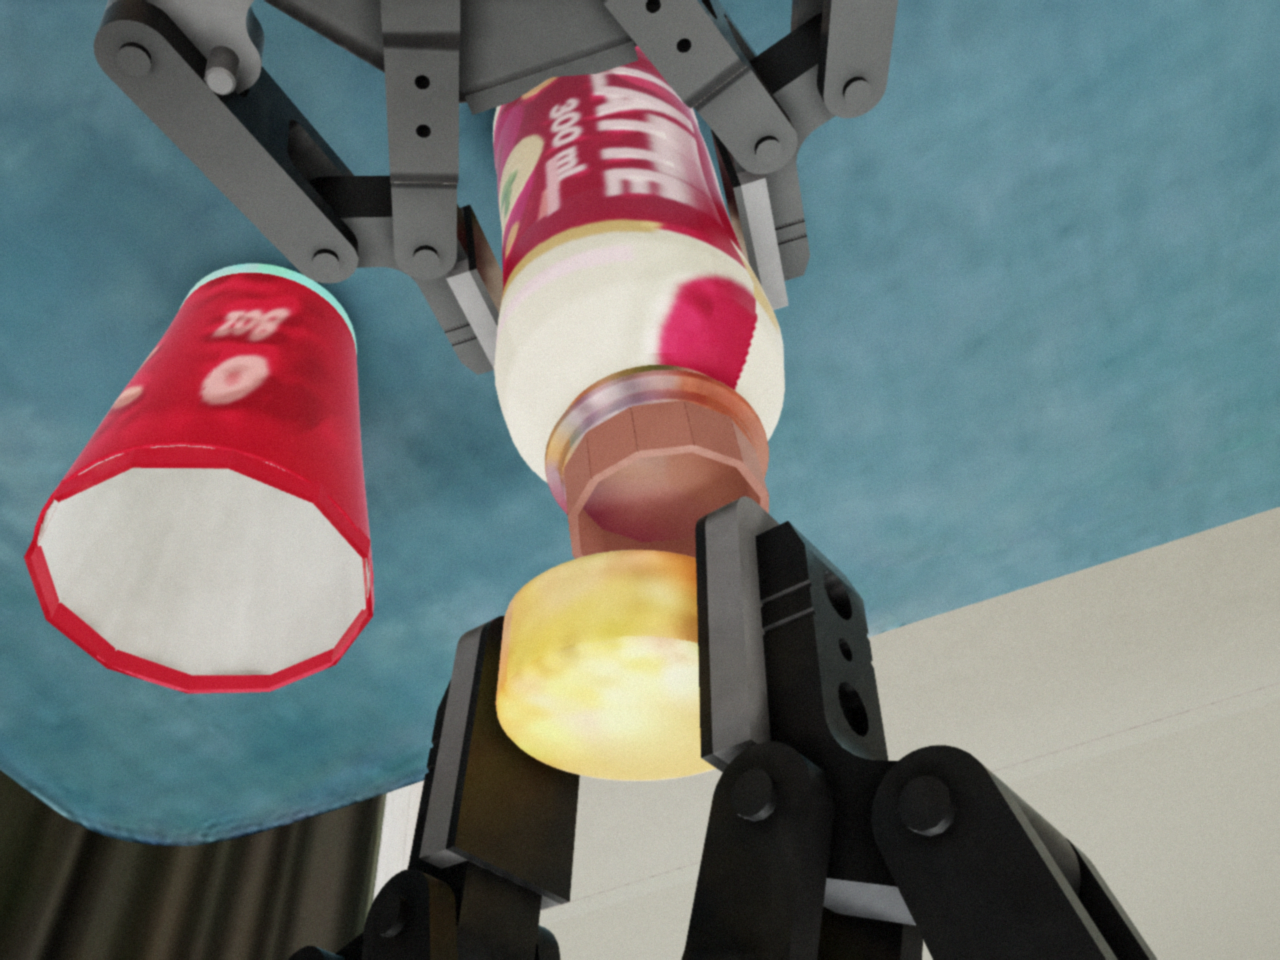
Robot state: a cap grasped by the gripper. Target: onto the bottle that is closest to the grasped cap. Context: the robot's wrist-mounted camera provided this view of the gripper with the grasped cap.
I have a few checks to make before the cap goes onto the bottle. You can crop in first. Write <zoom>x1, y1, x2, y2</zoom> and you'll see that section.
<zoom>390, 410, 840, 860</zoom>
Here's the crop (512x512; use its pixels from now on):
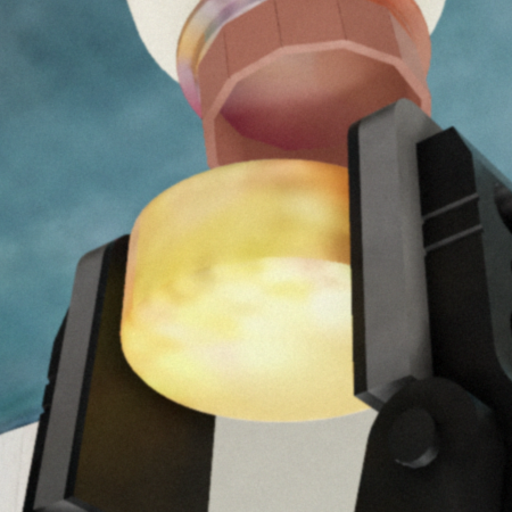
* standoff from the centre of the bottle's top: 0.0212 m
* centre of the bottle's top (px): [317, 132]
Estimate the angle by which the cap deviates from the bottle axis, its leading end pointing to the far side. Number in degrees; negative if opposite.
-7
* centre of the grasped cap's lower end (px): [282, 243]
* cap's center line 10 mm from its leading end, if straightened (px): [291, 303]
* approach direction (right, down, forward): [-0.11, -0.63, 0.77]
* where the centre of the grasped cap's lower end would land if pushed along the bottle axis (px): [265, 133]
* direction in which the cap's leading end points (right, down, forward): [0.02, -0.73, 0.68]
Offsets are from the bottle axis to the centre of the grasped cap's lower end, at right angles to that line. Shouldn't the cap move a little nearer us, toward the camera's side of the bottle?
No
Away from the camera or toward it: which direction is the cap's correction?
Away from the camera.
